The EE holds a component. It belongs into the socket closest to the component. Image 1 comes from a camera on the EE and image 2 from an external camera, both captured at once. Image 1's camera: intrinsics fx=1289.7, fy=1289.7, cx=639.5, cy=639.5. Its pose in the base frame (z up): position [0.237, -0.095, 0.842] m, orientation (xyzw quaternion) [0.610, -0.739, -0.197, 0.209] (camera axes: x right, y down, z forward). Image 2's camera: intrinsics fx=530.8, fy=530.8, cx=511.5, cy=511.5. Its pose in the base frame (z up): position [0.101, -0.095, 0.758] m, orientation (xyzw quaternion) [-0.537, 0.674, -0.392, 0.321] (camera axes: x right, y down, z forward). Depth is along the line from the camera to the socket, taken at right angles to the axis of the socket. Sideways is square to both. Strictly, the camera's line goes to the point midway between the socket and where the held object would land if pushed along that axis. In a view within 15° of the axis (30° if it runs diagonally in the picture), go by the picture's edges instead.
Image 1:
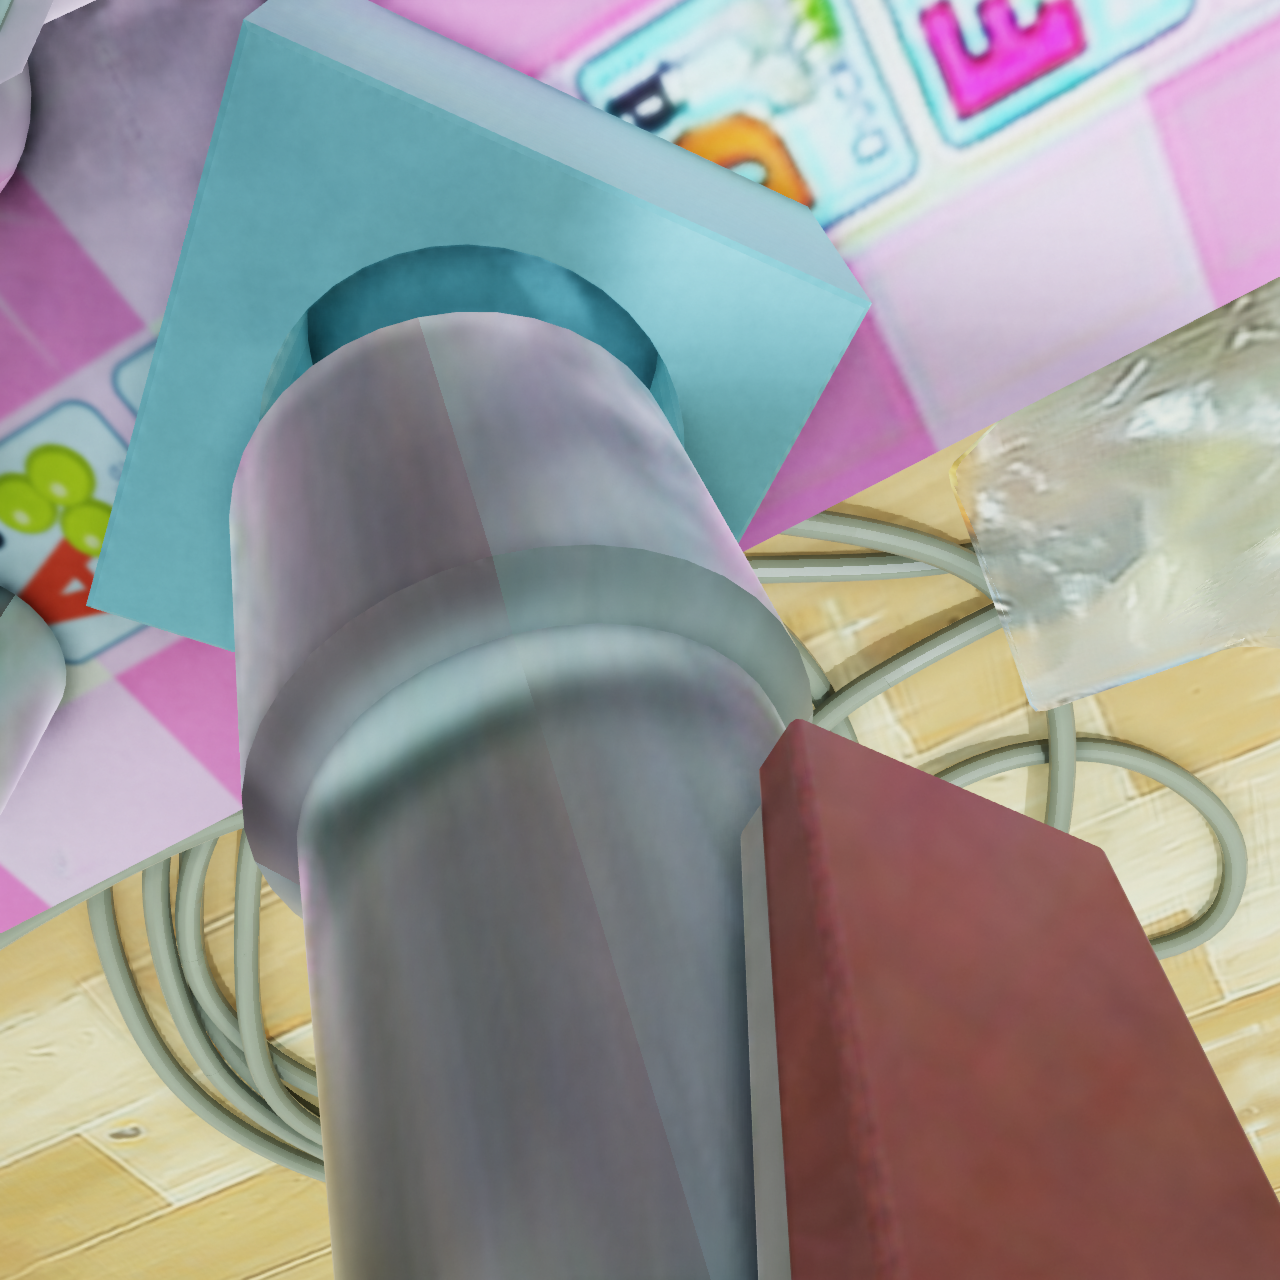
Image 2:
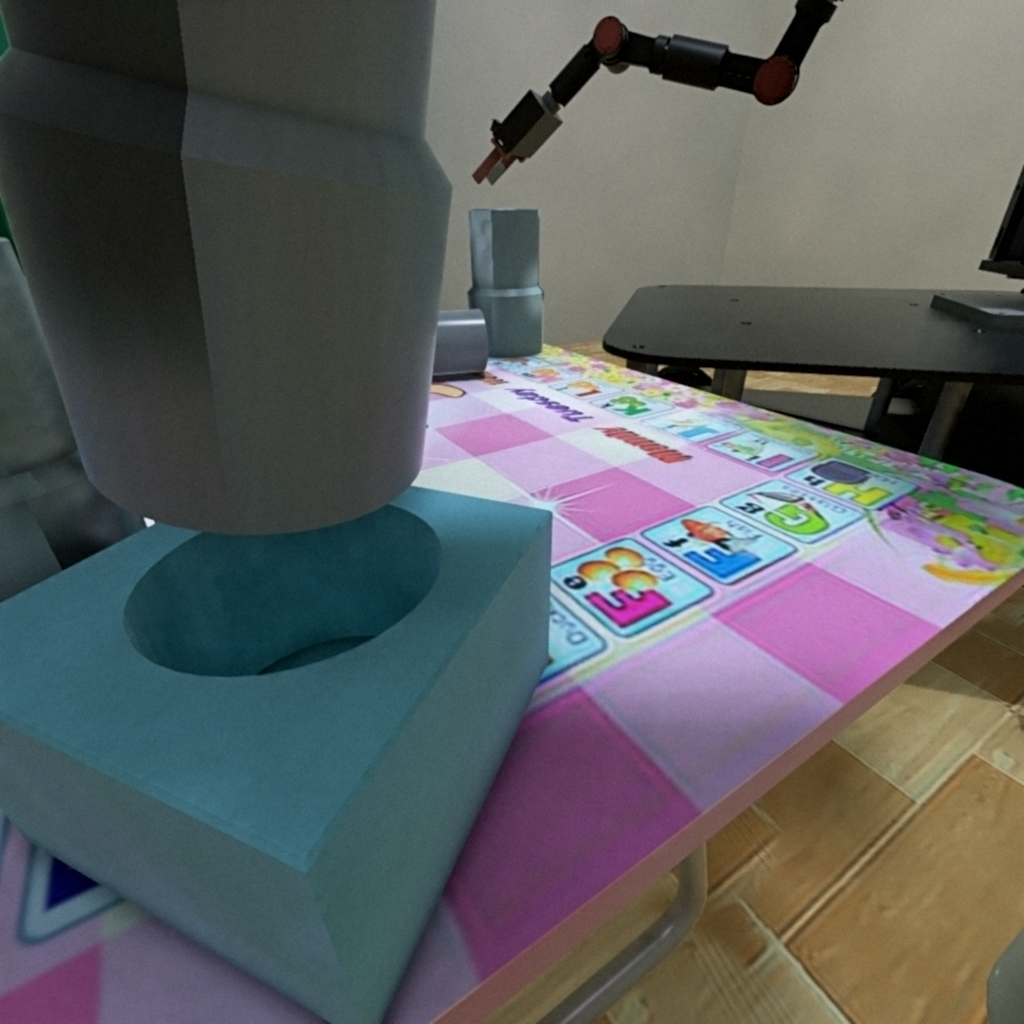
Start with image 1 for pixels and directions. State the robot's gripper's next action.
Swing the component's rear end 12° left and 4° closer to the camera, pivoting on its leading end. Move the component 0.24 cm farther from the camera. Then push it straight in.
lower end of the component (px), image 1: (465, 523)
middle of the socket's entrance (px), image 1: (475, 456)
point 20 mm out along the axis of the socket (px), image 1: (467, 542)
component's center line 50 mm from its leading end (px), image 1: (582, 920)
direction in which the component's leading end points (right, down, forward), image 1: [-0.26, -0.61, 0.74]
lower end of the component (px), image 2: (271, 441)
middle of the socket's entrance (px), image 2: (295, 566)
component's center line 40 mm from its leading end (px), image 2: (246, 103)
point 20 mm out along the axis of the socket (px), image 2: (266, 451)
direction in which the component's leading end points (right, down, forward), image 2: [-0.19, 0.81, 0.56]
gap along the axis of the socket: 2.06 cm
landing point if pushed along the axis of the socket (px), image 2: (300, 558)
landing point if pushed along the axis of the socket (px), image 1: (474, 436)
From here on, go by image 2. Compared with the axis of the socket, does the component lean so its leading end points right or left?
left
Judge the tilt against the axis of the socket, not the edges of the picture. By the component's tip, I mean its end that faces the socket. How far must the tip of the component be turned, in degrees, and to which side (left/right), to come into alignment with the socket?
8 degrees, right
